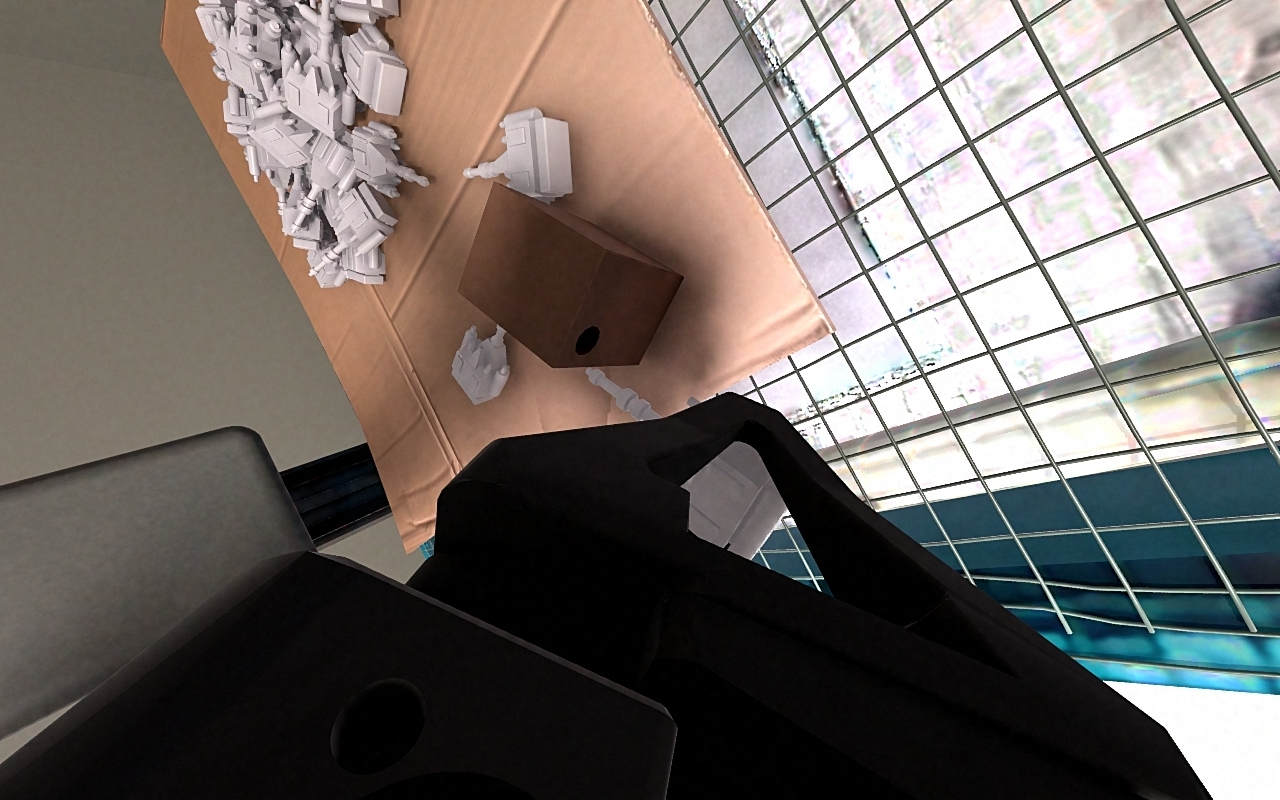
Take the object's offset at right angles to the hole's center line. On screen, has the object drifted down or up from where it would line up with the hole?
Down
